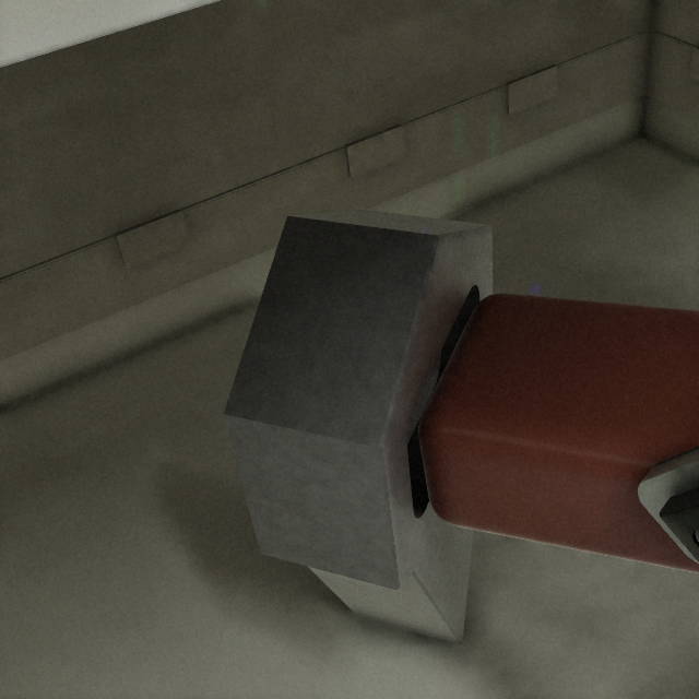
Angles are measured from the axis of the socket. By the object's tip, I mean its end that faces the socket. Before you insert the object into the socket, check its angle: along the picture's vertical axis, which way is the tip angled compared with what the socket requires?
Down

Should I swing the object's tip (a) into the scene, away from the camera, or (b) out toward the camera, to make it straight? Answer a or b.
b

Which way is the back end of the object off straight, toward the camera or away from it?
Toward the camera, by 3°.

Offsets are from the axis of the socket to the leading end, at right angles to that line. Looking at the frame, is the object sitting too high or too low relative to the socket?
Too low
